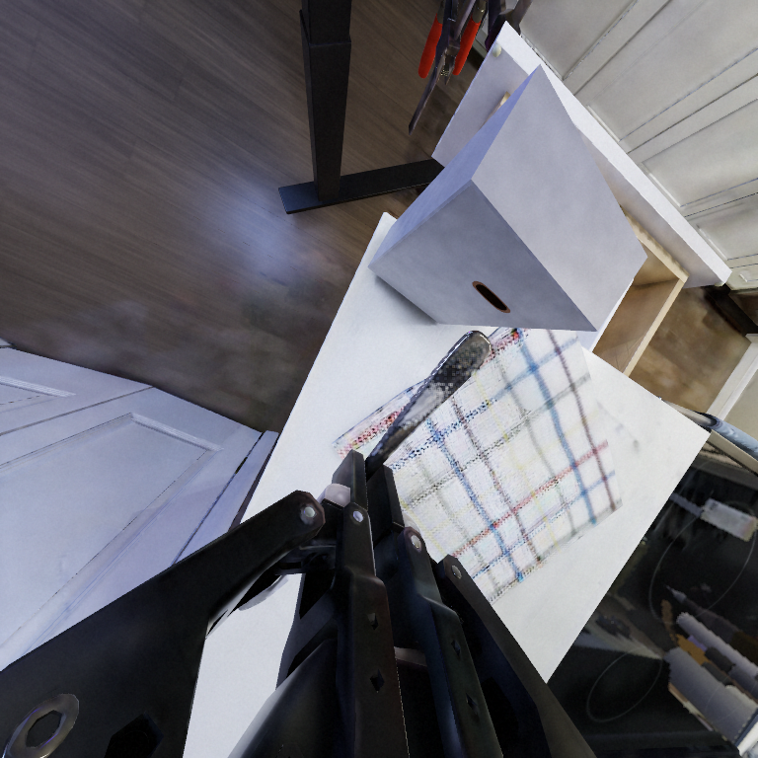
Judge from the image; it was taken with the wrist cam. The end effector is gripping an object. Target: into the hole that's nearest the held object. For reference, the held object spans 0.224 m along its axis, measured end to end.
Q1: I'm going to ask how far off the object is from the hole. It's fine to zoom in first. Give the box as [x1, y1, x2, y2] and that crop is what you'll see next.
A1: [360, 240, 650, 530]
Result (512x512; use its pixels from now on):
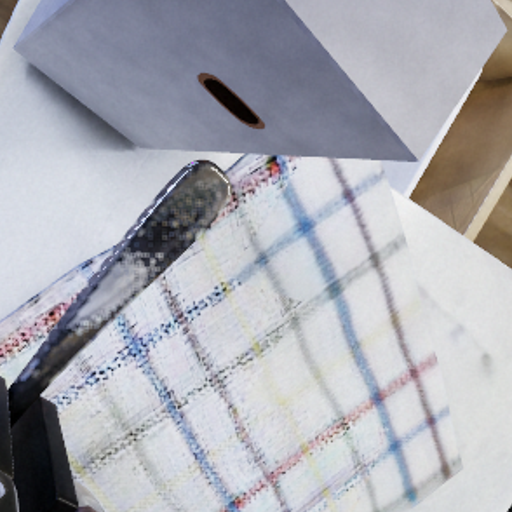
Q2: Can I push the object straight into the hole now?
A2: Not yet. Tilt the object's rear end 10° right and 4° towards the camera, pivoting on its leading end. Move the object 7 mm left. Then guide it straight in.
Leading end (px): (221, 169)
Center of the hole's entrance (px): (231, 102)
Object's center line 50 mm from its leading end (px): (100, 303)
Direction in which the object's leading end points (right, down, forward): [0.63, -0.76, -0.18]
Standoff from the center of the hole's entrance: 17 mm
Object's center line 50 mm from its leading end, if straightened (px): (123, 323)
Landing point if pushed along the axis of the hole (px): (256, 114)
